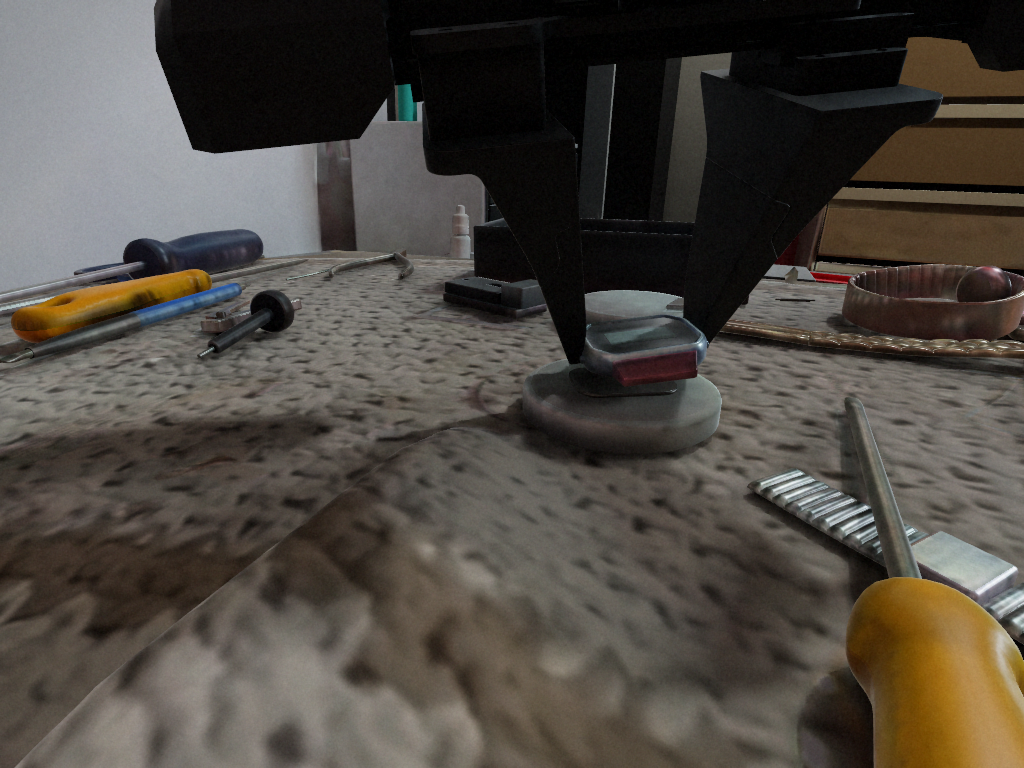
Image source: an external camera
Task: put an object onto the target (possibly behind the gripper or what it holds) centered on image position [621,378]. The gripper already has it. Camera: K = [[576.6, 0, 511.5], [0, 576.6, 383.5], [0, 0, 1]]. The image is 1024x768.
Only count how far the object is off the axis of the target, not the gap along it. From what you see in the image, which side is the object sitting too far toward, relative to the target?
The right
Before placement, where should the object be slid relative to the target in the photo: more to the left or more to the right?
It should be slid more to the left.
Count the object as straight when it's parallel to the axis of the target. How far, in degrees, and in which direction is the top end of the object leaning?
4° to the left
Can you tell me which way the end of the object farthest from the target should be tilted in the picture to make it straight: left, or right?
Right
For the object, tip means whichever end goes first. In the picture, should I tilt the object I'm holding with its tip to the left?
Yes
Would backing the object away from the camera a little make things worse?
Yes
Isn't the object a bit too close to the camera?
No
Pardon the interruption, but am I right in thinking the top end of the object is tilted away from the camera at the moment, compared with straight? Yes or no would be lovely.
No
